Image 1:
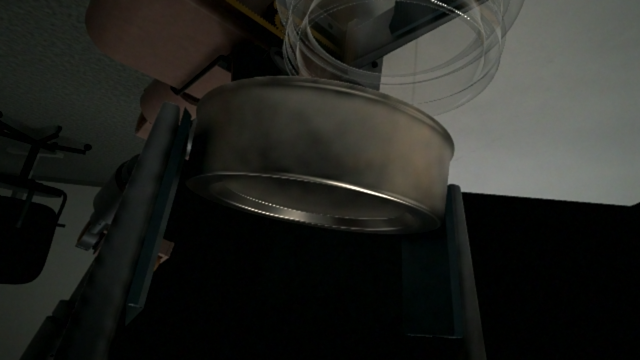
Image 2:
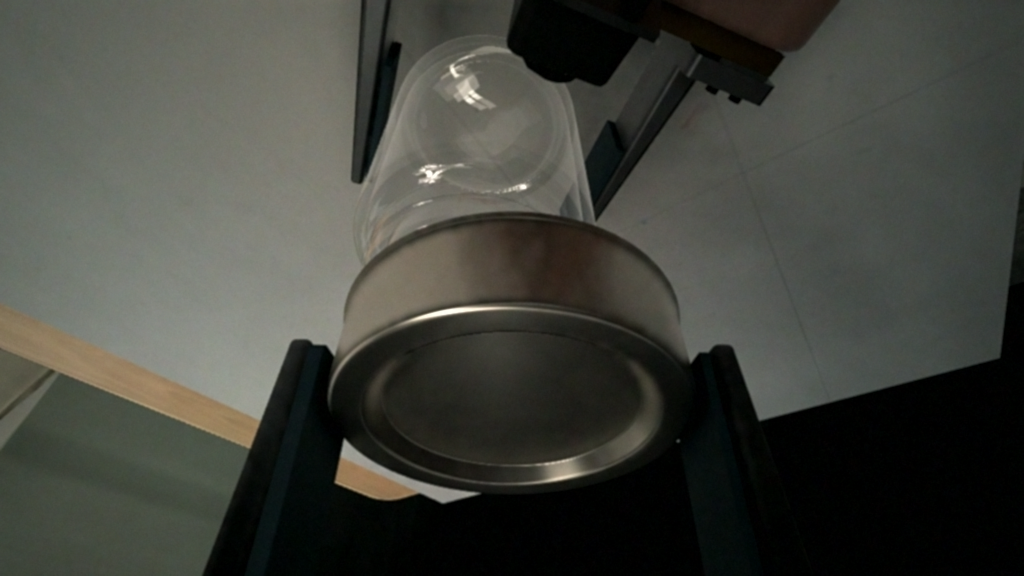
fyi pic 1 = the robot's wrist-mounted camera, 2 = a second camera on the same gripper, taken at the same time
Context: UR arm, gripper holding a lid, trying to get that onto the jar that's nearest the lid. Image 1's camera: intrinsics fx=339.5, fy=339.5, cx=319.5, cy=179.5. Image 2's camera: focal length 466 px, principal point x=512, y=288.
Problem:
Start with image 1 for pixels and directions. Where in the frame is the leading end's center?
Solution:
x=323, y=144
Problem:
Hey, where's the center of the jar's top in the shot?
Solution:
x=384, y=75
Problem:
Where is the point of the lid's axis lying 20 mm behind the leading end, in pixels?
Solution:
x=312, y=209
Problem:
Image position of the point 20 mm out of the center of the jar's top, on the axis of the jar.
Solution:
x=377, y=137
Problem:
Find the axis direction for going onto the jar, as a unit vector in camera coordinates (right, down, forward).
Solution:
[0.15, -0.95, 0.27]
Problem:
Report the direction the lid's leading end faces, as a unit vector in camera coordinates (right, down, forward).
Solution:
[0.16, -0.95, 0.25]
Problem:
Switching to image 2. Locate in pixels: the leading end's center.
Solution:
x=511, y=342
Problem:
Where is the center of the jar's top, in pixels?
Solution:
x=471, y=306
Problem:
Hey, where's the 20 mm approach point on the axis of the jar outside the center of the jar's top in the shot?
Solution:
x=466, y=367
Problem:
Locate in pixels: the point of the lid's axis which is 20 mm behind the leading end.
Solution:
x=511, y=423
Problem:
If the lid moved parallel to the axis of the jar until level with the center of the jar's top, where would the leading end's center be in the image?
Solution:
x=511, y=275
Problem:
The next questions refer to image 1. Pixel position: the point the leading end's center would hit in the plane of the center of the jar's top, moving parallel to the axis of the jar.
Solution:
x=333, y=81
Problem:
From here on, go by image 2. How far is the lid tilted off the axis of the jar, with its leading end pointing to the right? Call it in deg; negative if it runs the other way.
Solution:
0.2
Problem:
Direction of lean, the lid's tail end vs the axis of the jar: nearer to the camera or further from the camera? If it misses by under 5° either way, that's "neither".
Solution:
neither
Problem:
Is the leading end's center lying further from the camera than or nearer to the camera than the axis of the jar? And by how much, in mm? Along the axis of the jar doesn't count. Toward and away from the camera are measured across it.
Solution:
nearer, 12.8 mm
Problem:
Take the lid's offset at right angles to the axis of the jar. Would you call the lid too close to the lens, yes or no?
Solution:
Yes
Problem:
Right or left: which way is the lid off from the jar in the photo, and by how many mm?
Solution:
Right, 10.4 mm
